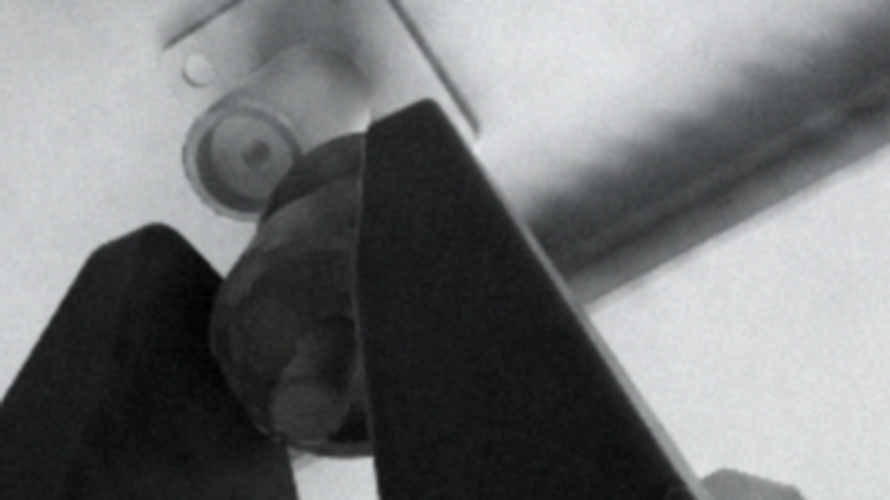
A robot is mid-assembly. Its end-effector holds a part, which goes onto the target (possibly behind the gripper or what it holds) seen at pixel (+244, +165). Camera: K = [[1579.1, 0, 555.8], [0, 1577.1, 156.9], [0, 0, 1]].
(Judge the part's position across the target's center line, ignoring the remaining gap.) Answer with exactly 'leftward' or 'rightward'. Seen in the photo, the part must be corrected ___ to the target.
leftward
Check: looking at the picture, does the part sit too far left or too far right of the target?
Too far right
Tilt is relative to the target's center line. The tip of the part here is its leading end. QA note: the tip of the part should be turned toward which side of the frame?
Right
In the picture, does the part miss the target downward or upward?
It misses downward in the picture.
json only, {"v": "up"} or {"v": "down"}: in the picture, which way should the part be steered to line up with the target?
{"v": "up"}
